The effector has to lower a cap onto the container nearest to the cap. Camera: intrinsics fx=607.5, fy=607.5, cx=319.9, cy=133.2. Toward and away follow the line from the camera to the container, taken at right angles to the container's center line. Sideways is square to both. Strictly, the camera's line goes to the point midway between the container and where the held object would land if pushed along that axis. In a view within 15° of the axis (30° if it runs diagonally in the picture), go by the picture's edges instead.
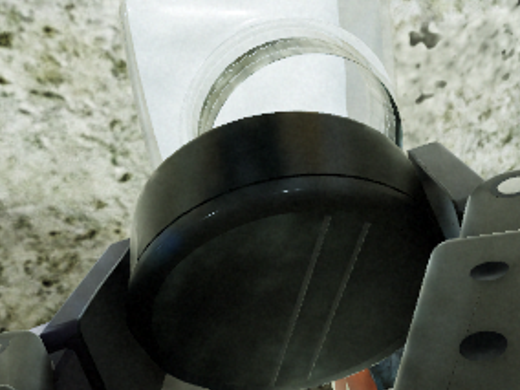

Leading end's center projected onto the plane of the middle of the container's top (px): (258, 176)
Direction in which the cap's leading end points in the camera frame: [-0.18, -0.62, 0.76]
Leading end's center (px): (281, 224)
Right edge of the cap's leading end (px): (415, 170)
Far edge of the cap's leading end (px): (335, 295)
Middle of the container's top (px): (309, 152)
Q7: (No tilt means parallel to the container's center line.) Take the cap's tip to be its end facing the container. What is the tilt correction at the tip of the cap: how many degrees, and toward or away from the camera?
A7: 14.6° away from the camera
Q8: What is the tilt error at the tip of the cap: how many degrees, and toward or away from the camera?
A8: 14.6° toward the camera
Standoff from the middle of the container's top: 23.0 mm
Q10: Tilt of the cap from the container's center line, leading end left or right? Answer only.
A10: Right
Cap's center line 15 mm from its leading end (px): (292, 288)
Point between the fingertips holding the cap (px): (287, 230)
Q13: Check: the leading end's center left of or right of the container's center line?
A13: Left
